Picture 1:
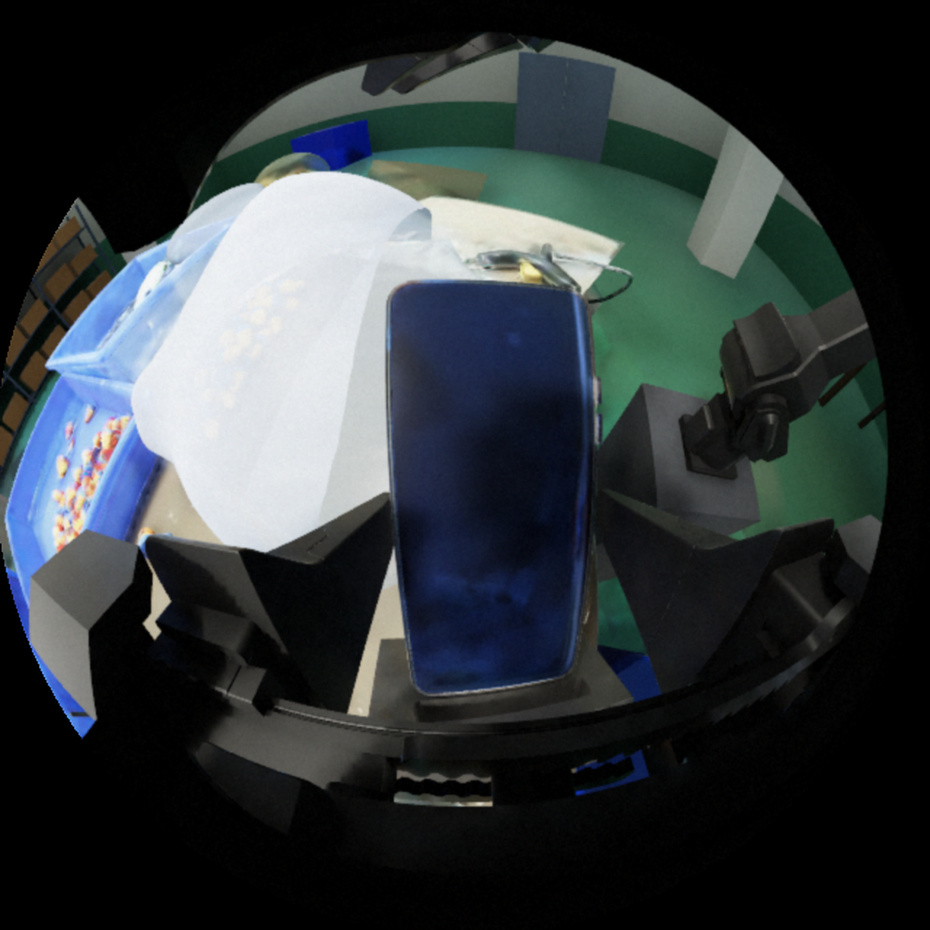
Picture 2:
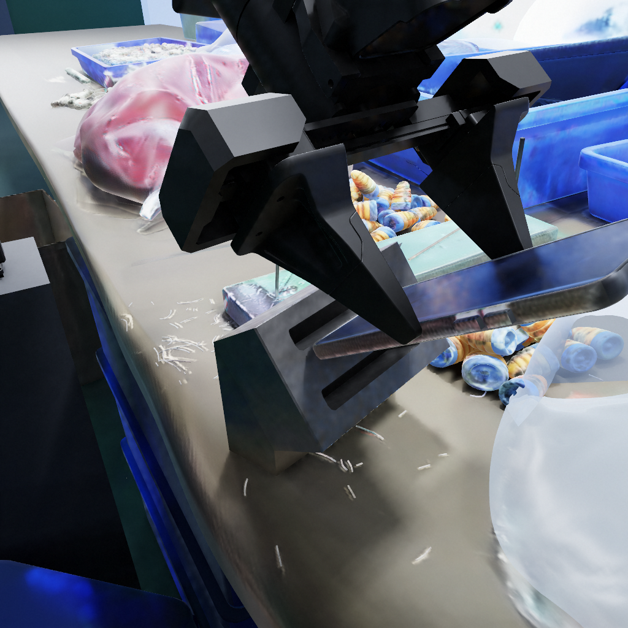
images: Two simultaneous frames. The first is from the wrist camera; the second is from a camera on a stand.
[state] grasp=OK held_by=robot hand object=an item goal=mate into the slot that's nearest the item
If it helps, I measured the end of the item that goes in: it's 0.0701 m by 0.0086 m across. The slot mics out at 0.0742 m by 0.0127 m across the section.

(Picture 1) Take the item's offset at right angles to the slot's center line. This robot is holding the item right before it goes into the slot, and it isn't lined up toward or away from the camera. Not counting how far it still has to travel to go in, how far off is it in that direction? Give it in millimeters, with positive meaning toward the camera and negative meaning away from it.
-9.5 mm
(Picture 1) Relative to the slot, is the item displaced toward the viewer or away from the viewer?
Away from the viewer
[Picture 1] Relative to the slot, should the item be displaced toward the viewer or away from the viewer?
Toward the viewer
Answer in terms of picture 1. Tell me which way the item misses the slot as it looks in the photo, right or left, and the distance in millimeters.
Left, 3.8 millimeters
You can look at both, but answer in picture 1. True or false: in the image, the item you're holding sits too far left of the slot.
True
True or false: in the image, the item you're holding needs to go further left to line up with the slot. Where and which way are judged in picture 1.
False
